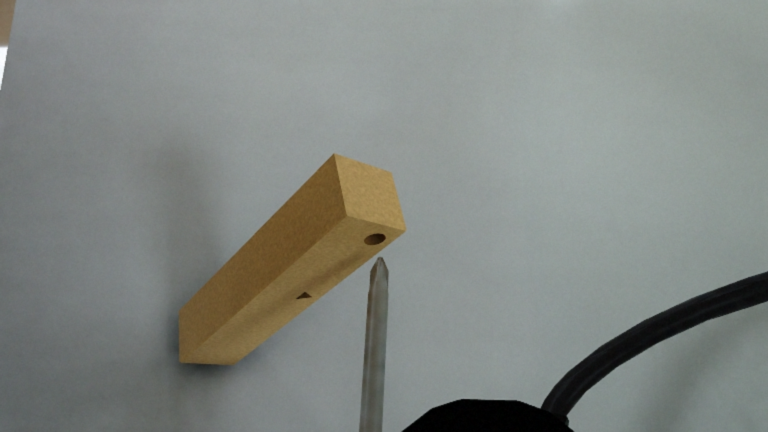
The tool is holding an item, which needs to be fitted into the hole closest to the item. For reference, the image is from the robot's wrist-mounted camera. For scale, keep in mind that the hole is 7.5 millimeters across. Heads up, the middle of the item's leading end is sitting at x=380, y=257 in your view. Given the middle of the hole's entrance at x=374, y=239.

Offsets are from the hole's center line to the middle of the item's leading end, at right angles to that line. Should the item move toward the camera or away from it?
toward
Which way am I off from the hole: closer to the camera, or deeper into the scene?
Deeper into the scene.
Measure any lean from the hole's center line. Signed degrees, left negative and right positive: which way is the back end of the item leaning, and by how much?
-15°
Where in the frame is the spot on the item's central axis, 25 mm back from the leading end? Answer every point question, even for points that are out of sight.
x=376, y=330
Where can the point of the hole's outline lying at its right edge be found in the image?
x=385, y=236
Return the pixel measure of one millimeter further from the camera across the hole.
1.5
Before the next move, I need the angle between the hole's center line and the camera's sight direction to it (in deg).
61
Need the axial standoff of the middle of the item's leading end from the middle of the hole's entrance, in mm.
6.2
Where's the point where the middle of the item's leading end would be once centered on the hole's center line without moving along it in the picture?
x=378, y=255
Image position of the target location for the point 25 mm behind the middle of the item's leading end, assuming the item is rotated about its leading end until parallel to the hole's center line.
x=396, y=328
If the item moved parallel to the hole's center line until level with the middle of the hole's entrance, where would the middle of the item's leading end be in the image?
x=376, y=241
